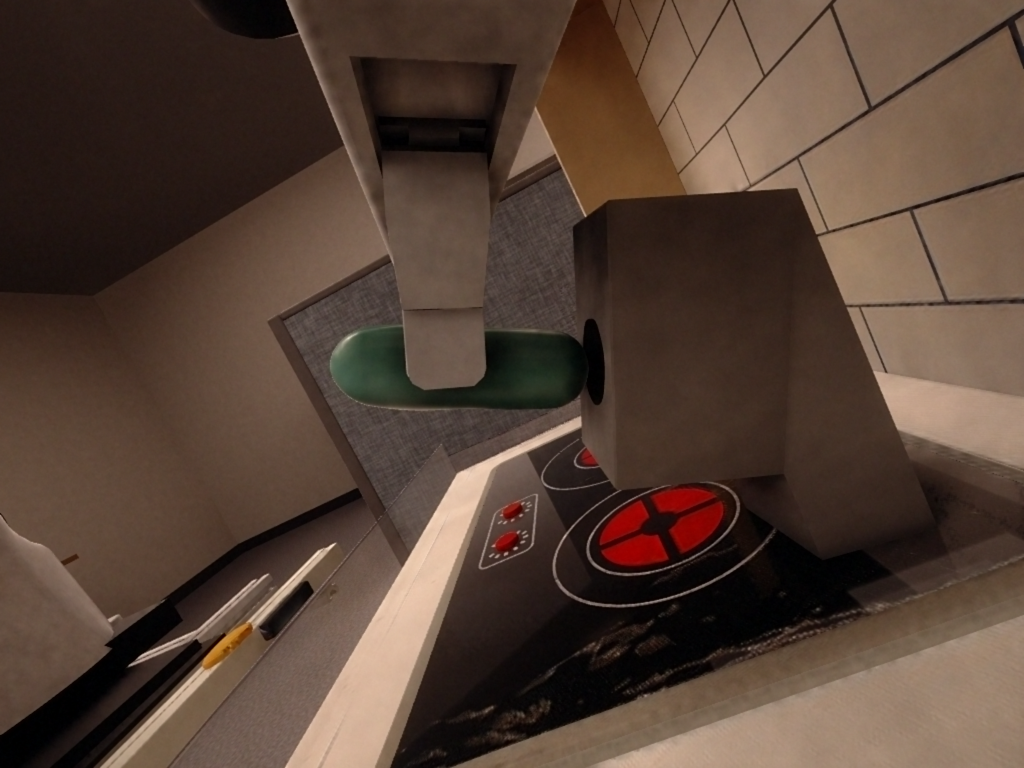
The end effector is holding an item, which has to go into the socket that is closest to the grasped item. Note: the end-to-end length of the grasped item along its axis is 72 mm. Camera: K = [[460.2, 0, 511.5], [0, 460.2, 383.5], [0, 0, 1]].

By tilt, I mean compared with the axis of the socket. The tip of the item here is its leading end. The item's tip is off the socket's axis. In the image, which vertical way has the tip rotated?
Down
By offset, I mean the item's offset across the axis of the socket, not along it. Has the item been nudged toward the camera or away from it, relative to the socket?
Away from it
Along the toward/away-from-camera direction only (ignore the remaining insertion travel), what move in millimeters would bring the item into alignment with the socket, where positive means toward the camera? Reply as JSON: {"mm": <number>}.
{"mm": 4.3}
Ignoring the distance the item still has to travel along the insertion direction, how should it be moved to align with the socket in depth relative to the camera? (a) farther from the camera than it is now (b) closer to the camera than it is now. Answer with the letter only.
b
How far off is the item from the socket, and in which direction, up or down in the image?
2.4 mm down
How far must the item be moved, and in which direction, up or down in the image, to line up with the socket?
2.4 mm up
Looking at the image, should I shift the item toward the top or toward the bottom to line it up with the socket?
Shift it toward the top of the image.
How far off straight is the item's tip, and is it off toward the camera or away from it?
6.2°, away from the camera
